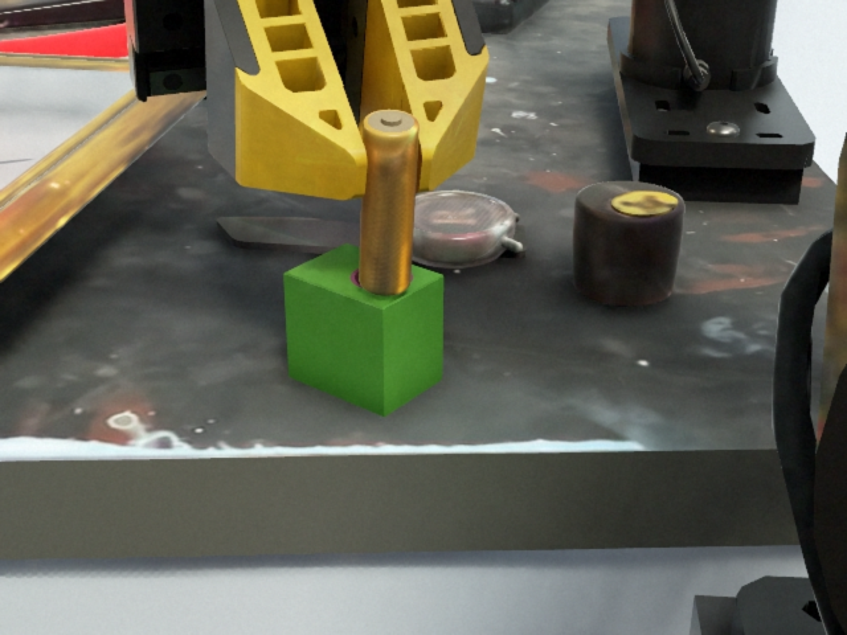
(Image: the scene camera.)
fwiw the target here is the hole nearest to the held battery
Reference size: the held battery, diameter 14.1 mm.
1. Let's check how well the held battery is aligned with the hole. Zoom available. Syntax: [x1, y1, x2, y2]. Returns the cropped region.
[220, 60, 540, 380]
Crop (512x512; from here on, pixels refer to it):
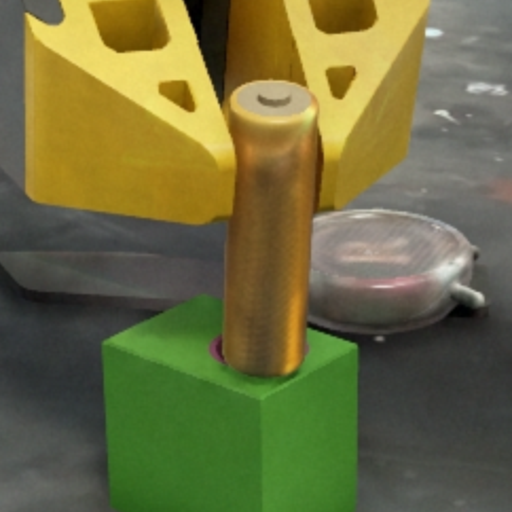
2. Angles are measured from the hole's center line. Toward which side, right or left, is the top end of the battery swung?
right
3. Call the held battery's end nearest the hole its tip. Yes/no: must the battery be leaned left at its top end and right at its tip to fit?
yes
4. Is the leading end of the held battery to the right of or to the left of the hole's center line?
Right
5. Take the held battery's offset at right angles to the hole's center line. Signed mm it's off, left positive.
-0.9 mm
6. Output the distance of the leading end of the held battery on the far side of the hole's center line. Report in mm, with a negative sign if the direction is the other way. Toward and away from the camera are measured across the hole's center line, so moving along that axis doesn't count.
-7.7
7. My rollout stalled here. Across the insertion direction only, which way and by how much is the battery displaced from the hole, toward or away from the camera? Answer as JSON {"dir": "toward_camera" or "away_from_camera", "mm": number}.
{"dir": "toward_camera", "mm": 7.7}
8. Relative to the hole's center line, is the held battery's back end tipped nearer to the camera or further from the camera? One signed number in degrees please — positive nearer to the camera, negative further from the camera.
10
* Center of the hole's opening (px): [258, 347]
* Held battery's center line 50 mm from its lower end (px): [274, 93]
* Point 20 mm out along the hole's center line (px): [257, 241]
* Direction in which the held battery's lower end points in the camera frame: [-0.05, 0.80, 0.60]
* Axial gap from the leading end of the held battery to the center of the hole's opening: 2.0 mm
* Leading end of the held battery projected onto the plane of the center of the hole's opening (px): [264, 366]
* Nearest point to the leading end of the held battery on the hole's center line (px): [258, 337]
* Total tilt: 10 deg
